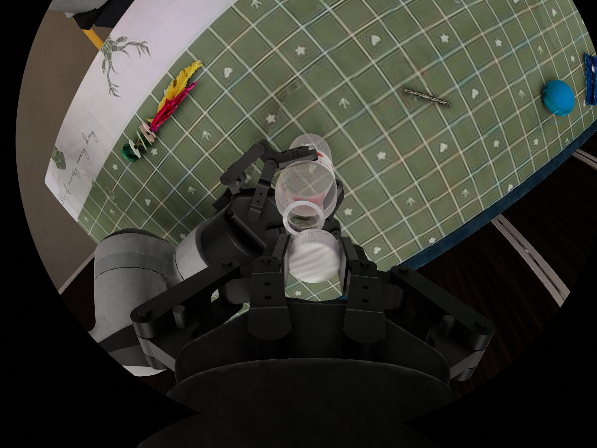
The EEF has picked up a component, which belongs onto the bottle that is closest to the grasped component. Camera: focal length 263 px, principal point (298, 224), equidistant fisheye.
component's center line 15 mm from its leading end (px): (314, 263)
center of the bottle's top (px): (303, 219)
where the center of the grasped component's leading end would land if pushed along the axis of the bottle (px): (315, 217)
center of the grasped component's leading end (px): (314, 249)
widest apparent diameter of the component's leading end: 49 px
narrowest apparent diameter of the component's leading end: 40 px
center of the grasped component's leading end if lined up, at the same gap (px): (300, 252)
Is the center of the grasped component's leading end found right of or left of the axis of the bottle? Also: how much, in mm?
right, 8.8 mm
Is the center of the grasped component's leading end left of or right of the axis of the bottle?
right
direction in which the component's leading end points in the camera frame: [0.07, -0.49, 0.87]
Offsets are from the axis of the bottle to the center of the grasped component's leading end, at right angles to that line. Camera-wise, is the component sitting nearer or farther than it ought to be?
nearer
